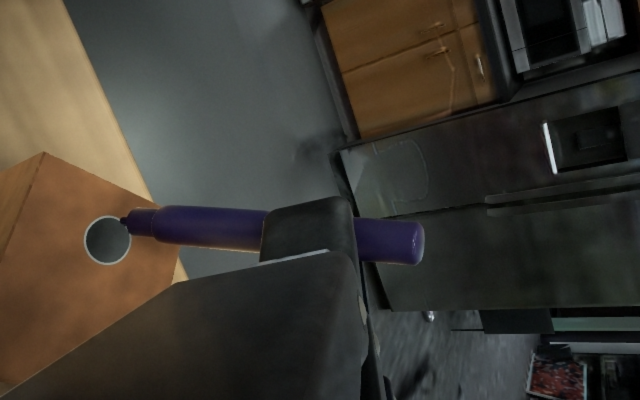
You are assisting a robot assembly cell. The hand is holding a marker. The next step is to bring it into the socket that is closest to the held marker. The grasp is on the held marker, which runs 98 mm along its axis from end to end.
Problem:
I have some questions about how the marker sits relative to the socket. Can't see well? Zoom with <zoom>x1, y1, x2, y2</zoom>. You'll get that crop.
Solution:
<zoom>20, 110, 220, 310</zoom>
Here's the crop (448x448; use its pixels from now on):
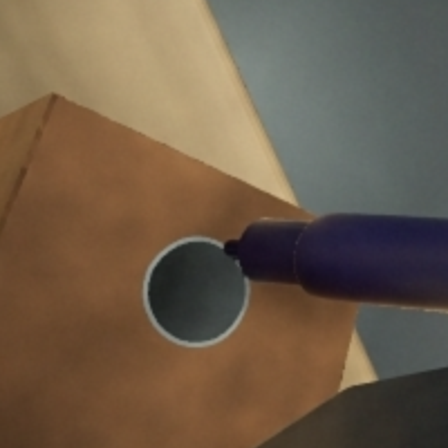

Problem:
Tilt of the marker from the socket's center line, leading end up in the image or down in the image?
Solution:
up

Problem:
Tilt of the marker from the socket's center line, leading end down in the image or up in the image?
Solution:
up

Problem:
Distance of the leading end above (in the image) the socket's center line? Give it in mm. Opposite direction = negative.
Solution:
5.2

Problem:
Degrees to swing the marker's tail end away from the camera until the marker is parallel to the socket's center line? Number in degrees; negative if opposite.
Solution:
-7

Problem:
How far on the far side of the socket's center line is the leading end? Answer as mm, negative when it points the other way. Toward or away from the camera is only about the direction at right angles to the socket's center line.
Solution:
4.3

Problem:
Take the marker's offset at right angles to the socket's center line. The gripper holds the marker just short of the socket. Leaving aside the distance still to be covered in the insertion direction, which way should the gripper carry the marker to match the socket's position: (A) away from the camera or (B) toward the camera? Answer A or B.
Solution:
B

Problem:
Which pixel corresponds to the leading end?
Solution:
[226, 247]

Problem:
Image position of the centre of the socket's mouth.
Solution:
[198, 291]

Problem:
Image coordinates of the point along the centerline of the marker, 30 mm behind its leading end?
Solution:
[387, 261]

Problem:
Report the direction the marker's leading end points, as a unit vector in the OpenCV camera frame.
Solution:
[-0.90, -0.04, 0.42]

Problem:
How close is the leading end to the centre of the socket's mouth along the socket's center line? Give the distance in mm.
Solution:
2.4 mm

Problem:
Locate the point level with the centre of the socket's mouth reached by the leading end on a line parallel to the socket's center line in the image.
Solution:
[216, 250]
